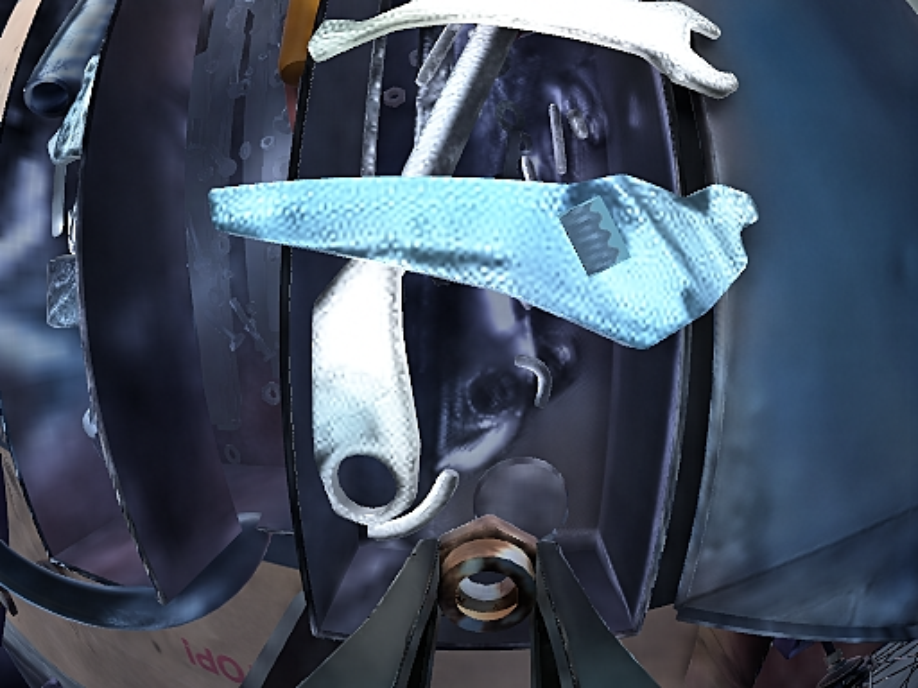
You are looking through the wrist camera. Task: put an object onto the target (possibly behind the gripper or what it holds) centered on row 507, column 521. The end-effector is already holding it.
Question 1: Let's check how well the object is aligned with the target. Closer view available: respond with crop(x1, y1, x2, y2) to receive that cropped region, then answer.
crop(310, 390, 590, 670)
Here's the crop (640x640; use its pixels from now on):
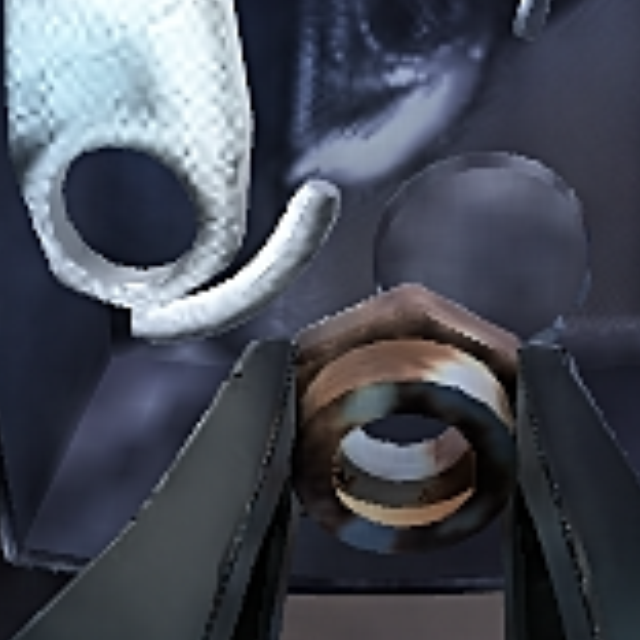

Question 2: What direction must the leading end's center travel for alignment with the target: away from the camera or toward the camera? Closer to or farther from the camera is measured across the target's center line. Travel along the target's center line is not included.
away

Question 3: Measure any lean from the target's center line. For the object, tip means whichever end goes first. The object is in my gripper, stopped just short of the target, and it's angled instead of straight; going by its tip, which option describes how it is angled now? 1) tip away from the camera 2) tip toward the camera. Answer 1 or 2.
1

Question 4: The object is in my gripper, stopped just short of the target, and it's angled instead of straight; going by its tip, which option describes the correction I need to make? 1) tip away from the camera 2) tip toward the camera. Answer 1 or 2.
2

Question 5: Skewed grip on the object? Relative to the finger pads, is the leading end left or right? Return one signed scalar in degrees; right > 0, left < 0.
0

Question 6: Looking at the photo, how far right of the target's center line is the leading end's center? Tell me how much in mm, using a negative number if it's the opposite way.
-12

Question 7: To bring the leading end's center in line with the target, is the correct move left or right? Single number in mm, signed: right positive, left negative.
12

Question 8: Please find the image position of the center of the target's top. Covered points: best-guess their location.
[484, 267]

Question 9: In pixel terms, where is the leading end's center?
[405, 390]

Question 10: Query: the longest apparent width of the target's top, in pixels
214 px

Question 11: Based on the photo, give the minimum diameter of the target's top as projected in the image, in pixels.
181 px

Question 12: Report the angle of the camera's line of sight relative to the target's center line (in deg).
29°

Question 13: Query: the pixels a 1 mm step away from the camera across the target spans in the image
6.1

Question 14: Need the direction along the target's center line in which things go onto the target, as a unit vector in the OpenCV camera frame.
[0.03, -0.08, 1.00]

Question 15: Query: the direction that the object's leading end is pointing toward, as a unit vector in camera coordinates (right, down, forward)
[0.07, -0.01, 1.00]

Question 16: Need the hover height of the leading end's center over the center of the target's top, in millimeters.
30 mm

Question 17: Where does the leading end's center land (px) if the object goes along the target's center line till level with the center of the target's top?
[398, 267]
